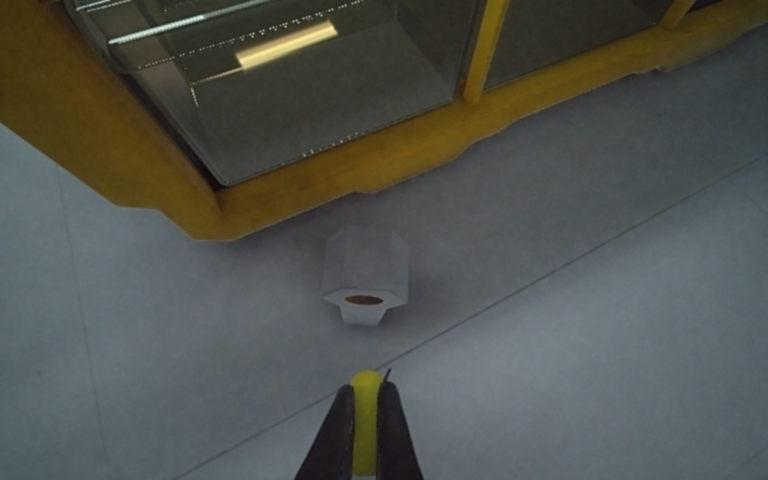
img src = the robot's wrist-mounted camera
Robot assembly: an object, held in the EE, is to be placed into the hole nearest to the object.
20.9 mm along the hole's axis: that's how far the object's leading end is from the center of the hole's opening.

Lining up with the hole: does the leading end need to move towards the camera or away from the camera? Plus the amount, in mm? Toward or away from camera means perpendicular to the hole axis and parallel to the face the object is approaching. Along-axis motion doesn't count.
2.9 mm away
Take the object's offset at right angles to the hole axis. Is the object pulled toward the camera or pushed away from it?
pulled
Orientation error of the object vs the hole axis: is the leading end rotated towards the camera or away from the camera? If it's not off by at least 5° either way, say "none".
towards
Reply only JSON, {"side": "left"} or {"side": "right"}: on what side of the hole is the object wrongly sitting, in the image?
{"side": "right"}
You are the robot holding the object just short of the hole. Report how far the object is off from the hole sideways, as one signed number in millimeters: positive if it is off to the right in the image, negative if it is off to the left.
+2.7 mm
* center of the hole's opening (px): (364, 300)
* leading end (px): (368, 370)
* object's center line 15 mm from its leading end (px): (366, 428)
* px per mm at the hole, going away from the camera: 0.8
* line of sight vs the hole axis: 76°
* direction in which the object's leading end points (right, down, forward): [0.04, -0.95, 0.30]
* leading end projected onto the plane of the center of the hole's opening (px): (372, 298)
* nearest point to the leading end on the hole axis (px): (359, 370)
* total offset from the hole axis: 3.9 mm
